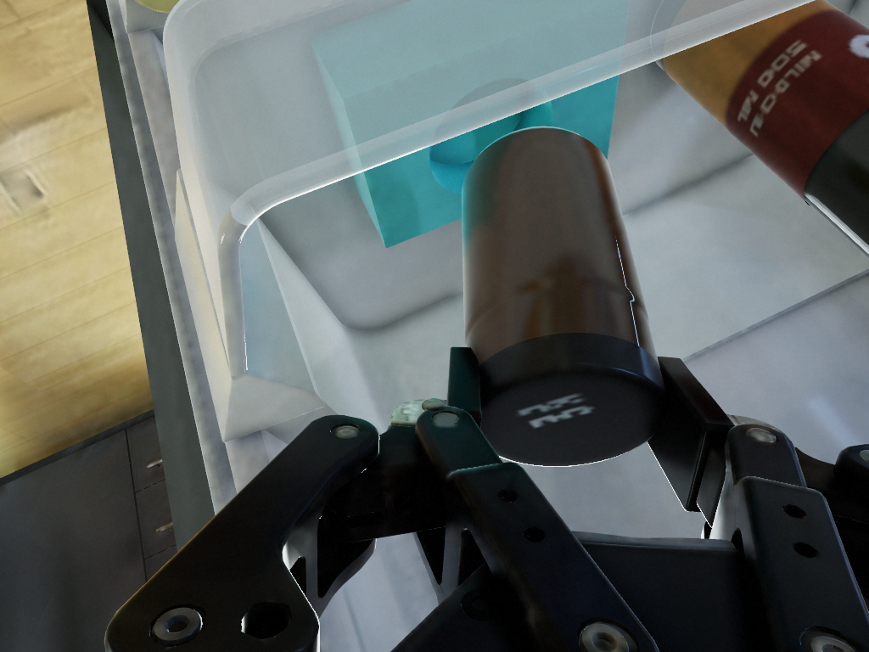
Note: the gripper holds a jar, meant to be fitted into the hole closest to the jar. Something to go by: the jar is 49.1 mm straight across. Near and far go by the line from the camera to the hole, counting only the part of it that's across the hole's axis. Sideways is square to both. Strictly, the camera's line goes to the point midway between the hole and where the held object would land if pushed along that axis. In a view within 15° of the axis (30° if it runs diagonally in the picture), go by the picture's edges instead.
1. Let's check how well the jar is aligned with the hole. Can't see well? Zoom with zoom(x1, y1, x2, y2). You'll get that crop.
zoom(329, 0, 869, 540)
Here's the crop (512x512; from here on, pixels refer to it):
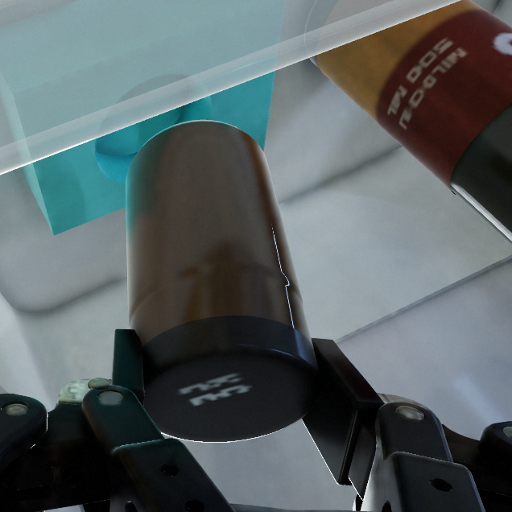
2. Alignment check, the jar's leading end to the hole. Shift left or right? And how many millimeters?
3.1 mm left
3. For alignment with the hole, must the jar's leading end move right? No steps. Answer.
No
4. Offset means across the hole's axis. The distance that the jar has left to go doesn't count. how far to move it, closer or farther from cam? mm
farther, 3.3 mm
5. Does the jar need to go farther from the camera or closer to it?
Farther from the camera, by 3.3 mm.
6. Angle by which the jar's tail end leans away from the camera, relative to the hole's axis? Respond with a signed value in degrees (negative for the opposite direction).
-15
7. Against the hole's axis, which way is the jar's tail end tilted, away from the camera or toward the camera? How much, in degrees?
15° toward
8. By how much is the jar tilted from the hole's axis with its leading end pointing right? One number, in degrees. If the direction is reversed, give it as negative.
18
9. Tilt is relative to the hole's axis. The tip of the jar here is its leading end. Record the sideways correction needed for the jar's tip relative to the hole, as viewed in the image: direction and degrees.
Left, 18°
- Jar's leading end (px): [194, 174]
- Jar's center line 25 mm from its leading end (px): [201, 223]
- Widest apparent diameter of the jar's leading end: 133 px
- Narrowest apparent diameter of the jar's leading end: 103 px
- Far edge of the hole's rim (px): [179, 166]
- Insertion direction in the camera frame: [-0.38, -0.75, 0.54]
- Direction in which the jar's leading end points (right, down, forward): [0.01, -0.78, 0.62]
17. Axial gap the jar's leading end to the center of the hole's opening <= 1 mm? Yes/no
No
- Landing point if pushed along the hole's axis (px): [157, 123]
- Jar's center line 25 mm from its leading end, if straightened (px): [229, 221]
